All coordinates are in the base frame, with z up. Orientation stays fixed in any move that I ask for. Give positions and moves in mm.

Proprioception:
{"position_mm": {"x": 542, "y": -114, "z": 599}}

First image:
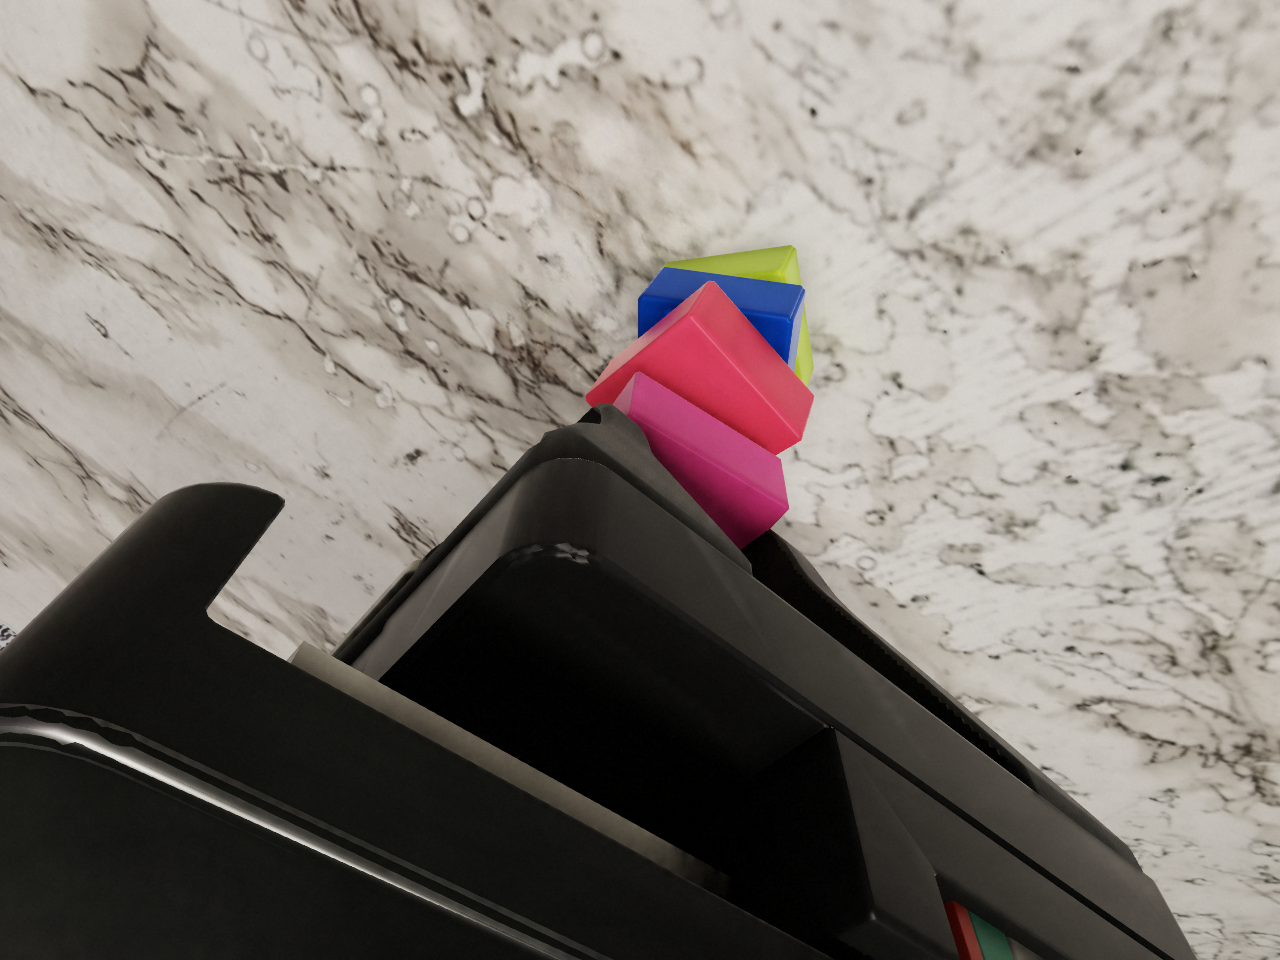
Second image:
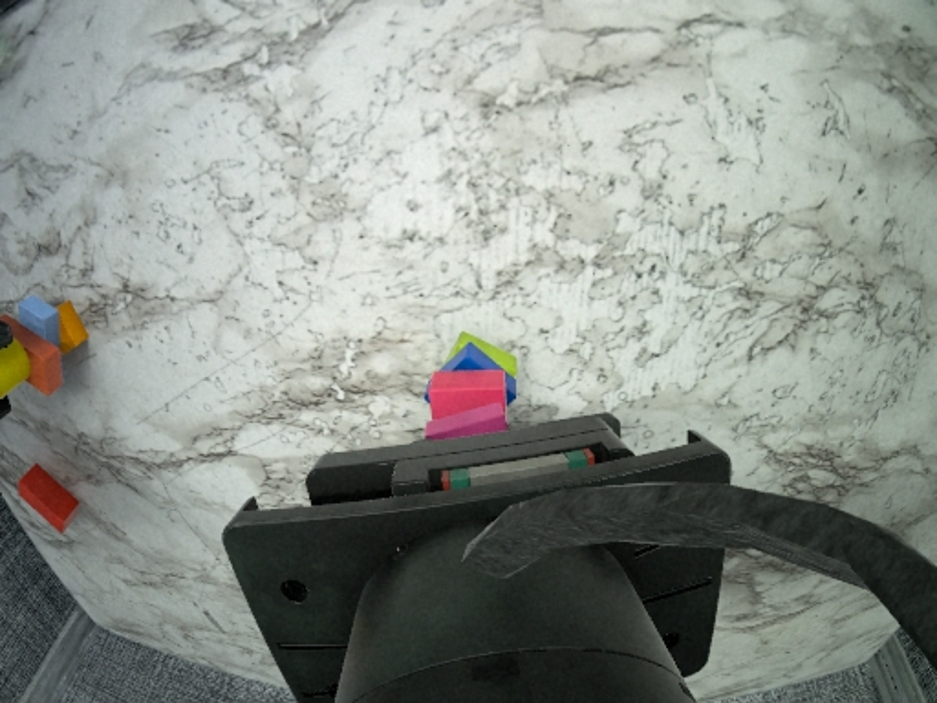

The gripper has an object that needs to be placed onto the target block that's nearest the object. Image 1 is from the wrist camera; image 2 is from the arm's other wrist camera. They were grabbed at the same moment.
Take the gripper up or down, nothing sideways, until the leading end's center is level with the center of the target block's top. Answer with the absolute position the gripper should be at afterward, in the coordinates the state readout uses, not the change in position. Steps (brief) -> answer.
Now at {"x": 542, "y": -114, "z": 599}
Move by {"x": 0, "y": 0, "z": -12}
x: 542 + 0 = 542
y: -114 + 0 = -114
z: 599 - 12 = 587
So: {"x": 542, "y": -114, "z": 587}
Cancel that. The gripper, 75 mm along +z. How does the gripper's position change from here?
{"x": 0, "y": 0, "z": 75}
